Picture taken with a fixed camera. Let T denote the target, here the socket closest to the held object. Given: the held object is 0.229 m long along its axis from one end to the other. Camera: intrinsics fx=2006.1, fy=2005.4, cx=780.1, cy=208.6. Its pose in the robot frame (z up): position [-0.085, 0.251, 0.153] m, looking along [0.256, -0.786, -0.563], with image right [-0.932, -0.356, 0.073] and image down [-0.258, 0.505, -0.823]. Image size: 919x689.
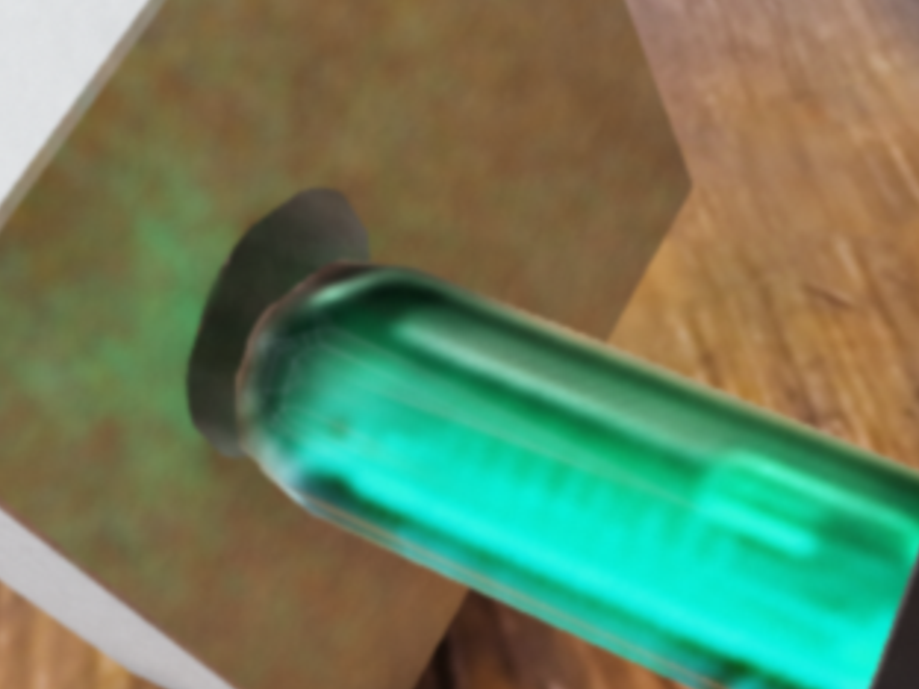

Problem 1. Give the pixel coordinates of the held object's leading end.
(275, 350)
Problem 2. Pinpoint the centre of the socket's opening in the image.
(283, 323)
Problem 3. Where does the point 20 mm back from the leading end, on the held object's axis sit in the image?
(513, 454)
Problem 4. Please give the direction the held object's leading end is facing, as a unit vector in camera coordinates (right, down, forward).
[-0.89, -0.33, 0.31]
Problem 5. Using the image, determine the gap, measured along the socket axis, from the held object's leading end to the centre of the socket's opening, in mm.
3.9
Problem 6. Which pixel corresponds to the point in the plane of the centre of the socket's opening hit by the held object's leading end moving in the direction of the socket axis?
(231, 332)
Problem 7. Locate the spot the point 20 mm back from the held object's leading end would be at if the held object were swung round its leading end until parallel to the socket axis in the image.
(512, 448)
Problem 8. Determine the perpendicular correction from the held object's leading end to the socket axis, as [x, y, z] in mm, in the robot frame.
[-0.6, -5.5, -2.8]
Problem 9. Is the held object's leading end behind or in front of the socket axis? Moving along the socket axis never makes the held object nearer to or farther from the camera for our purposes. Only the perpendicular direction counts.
in front
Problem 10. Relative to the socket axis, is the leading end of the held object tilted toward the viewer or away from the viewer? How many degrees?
2 degrees toward
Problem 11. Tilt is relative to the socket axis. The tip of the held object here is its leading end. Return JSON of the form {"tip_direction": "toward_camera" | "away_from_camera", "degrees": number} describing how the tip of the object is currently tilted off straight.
{"tip_direction": "toward_camera", "degrees": 2}
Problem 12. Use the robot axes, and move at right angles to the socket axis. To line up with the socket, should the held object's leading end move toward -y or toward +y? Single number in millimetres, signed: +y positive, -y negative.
-5.5
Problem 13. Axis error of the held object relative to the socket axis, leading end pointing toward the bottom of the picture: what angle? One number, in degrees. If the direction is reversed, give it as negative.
-1
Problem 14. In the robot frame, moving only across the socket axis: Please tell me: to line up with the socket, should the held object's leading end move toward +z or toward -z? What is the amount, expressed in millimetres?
2.8 mm -z
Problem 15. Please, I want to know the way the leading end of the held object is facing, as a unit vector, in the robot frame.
[1.00, -0.09, 0.03]
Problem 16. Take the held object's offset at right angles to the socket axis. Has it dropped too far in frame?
Yes
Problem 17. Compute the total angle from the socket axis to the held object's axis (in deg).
2
